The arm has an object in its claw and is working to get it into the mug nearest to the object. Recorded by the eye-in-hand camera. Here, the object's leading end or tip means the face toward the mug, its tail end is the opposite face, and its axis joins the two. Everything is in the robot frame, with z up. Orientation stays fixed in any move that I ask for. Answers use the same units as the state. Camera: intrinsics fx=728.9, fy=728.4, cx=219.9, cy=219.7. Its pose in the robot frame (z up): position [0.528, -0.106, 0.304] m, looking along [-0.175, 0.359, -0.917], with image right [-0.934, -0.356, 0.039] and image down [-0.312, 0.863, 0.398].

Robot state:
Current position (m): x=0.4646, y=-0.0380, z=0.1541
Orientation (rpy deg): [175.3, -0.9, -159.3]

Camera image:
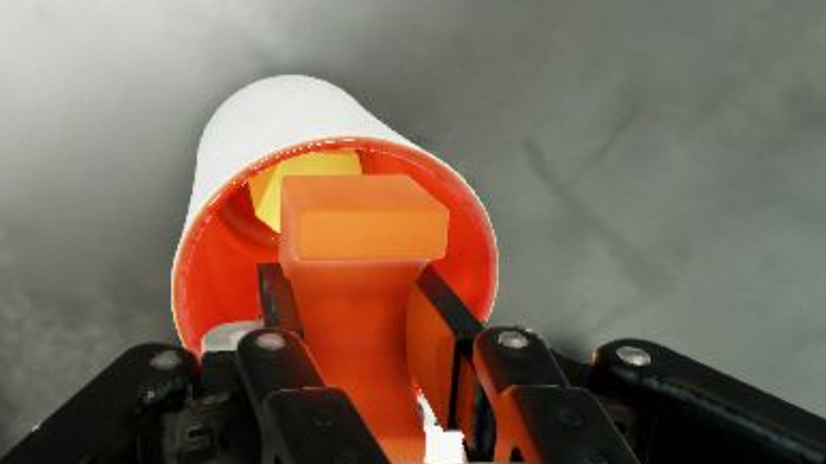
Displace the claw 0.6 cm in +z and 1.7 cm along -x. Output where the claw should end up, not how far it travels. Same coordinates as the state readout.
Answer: x=0.4476, y=-0.0380, z=0.1601
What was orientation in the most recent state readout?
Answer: [175.3, -0.9, -159.3]
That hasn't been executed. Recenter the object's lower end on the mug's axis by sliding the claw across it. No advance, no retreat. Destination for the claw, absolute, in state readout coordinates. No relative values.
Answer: x=0.4570, y=-0.0292, z=0.1541
